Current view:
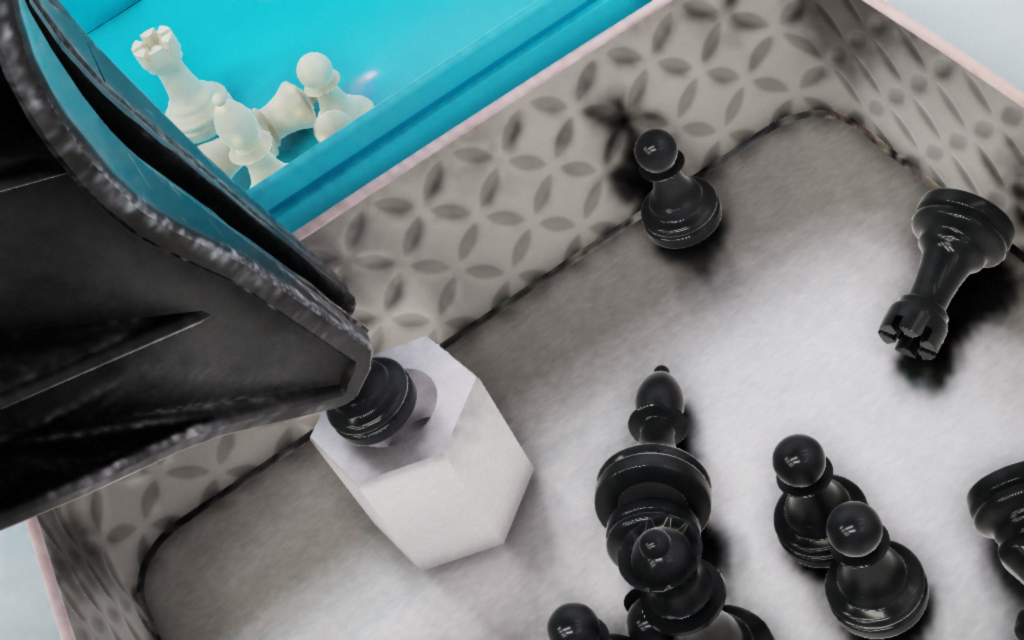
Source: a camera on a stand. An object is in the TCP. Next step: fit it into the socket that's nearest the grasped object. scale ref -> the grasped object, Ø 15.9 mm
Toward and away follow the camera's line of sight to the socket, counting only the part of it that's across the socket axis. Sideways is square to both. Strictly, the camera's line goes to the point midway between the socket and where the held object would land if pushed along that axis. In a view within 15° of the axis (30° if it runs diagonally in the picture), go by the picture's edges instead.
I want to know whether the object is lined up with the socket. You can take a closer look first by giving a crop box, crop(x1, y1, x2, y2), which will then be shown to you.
crop(280, 290, 480, 490)
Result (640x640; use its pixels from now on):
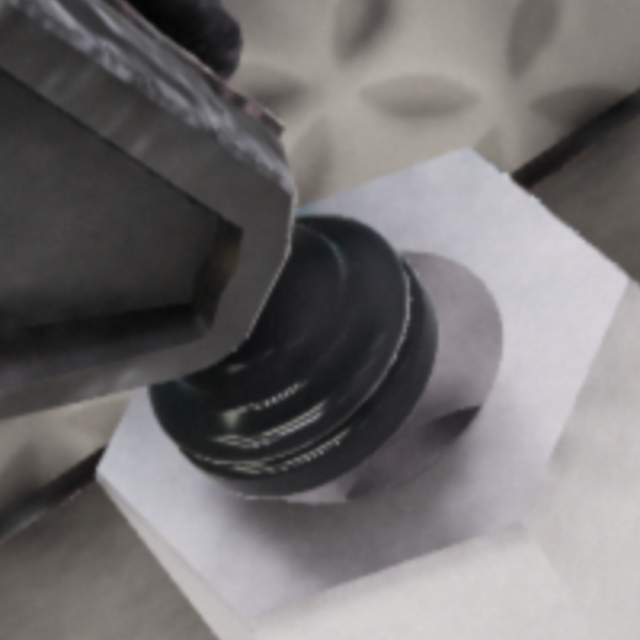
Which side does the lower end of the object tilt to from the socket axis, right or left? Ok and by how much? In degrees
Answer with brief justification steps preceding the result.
Lower end at [314, 379]
10 mm back along its center line: [223, 275]
If it were straight, that would be at [238, 270]
The difference has a component of 14.8 px left
At about 18.97 px/mm, that's 14.8 / 18.97 = 0.8 mm
Its top leans asin(0.8 / 10) = 5° that way, so its lower end points right
So: Right, 5°
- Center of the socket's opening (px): [360, 375]
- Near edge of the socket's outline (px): [424, 467]
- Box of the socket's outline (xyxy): [219, 250, 502, 503]
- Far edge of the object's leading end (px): [259, 298]
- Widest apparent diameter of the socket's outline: 310 px
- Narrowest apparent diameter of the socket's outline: 219 px
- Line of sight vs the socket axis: 45°
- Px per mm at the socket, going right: 18.4
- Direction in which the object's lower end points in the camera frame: [0.42, 0.59, 0.69]
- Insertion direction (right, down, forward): [0.35, 0.62, 0.71]
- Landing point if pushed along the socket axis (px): [326, 396]
